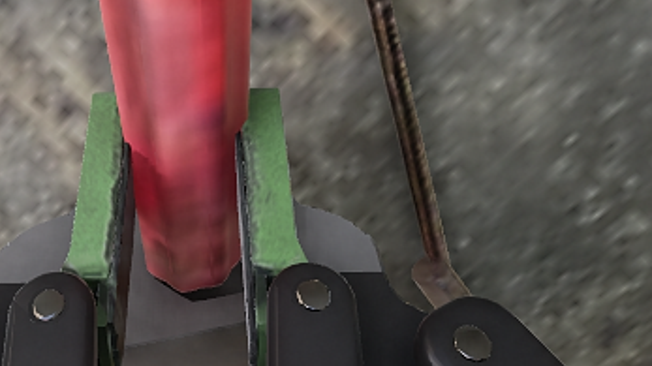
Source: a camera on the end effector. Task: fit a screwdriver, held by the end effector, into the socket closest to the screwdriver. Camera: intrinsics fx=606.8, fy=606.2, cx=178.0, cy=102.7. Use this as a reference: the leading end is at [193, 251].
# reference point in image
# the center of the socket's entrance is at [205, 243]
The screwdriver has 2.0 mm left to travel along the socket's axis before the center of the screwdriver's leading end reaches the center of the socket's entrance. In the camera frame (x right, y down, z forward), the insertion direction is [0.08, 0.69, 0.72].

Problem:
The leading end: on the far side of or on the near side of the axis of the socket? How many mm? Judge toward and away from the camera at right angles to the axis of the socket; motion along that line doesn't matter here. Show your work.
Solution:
Leading end at [193, 251], socket at [205, 243]
Gap along the axis ≈ 2.0 mm
Pushed straight in, it lands at [194, 255]
Its miss has a component of 10.9 px to the near side
Scale that way ≈ 3.7 px/mm
Offset = 10.9 / 3.7 = 2.9 mm
Answer: Near side, 2.9 mm

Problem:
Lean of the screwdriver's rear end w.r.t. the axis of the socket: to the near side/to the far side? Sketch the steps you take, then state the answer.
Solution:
If it were straight, the screwdriver would be seen about 30° from end-on
It's seen about 32° from end-on
Its rear end leans 32 - 30 = 2° to the far side, so its leading end points to the near side
Answer: Far side

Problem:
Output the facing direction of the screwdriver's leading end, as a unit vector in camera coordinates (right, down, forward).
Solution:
[0.07, 0.72, 0.69]

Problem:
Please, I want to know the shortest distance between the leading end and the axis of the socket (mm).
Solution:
4.2 mm
